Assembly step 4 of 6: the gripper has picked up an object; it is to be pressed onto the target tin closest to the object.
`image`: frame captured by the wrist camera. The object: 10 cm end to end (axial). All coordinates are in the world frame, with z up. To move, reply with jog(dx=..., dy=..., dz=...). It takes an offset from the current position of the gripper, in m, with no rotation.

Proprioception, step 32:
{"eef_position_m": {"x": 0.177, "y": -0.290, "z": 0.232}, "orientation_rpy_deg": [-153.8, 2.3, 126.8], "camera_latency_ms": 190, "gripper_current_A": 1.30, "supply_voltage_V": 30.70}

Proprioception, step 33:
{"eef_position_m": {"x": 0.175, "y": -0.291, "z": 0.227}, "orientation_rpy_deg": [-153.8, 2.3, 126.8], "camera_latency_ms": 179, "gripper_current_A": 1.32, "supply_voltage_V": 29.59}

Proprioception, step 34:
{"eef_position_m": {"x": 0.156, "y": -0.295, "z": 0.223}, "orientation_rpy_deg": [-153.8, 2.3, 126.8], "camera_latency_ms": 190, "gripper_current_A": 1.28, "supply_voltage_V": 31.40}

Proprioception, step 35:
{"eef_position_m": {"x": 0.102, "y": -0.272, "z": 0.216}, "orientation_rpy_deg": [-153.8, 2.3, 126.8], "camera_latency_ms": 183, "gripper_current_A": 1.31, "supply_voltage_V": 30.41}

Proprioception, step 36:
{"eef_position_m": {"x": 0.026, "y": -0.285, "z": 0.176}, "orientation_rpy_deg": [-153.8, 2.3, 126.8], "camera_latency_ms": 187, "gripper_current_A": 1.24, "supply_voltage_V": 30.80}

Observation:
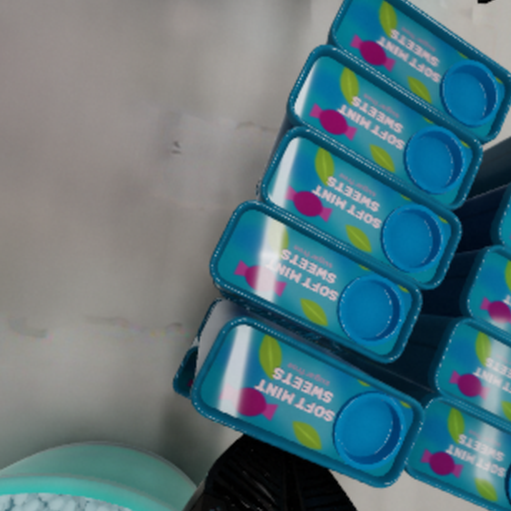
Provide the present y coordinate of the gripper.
-0.285
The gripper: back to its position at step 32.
jog(dx=0.151, dy=-0.005, dz=0.056)
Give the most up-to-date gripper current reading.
1.24 A
